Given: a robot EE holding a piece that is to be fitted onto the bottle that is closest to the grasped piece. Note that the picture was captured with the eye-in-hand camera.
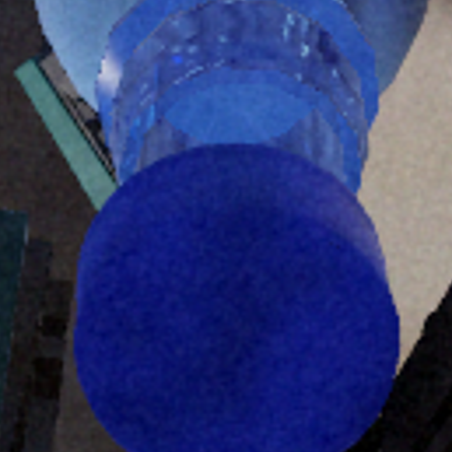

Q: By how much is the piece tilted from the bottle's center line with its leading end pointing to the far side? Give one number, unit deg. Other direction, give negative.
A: 7
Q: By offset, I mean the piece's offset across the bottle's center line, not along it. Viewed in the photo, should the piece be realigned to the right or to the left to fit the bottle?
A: Right
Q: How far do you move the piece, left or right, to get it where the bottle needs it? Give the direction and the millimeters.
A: 1 mm right
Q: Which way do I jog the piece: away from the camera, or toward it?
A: toward
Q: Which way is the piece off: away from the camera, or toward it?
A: away
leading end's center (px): (230, 283)
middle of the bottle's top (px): (240, 174)
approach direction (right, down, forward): [0.04, -0.53, 0.85]
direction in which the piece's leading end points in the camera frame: [0.01, -0.42, 0.91]
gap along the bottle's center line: 11 mm
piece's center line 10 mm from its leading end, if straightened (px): (232, 351)
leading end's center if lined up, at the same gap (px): (242, 237)
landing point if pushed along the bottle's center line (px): (228, 217)
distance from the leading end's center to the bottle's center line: 5 mm
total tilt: 7°
